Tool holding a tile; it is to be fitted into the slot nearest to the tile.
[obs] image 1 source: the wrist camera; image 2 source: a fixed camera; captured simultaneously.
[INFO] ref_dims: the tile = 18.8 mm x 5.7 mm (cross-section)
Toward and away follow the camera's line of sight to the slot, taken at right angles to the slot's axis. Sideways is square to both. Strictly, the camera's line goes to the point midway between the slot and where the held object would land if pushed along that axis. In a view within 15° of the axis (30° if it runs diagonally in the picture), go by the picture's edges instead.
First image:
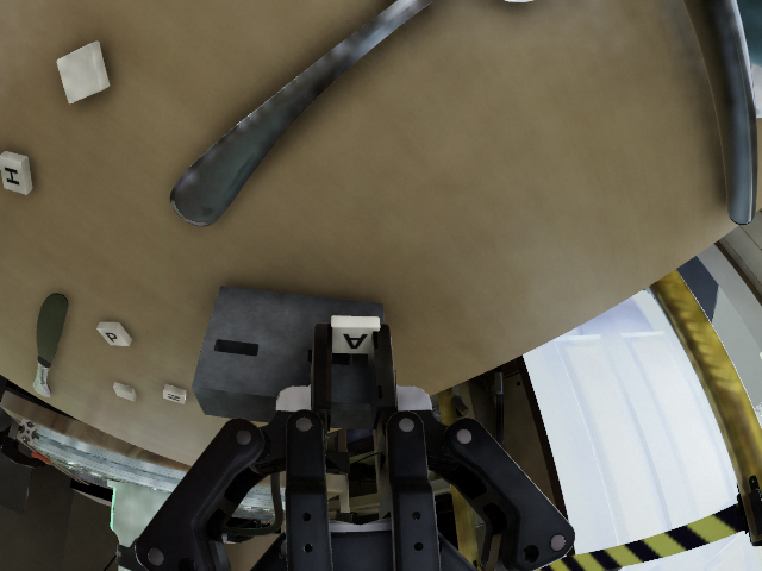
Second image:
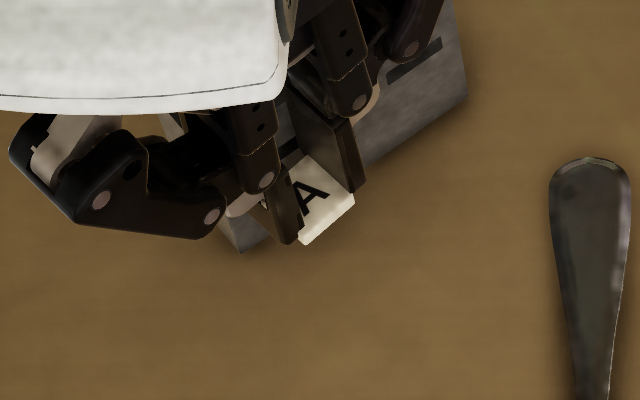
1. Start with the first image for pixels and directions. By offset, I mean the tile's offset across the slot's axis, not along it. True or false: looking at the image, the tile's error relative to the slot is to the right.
True

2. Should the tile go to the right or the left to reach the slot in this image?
The left

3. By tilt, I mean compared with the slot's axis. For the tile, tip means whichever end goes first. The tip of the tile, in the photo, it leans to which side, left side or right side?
right

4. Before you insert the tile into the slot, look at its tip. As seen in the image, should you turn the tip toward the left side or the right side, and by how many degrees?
The left side, 6 degrees

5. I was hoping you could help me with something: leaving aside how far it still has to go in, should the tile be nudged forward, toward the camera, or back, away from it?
forward

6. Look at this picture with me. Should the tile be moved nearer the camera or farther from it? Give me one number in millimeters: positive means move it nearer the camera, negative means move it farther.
+2.7 mm

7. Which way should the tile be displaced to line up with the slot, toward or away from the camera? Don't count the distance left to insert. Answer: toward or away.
toward
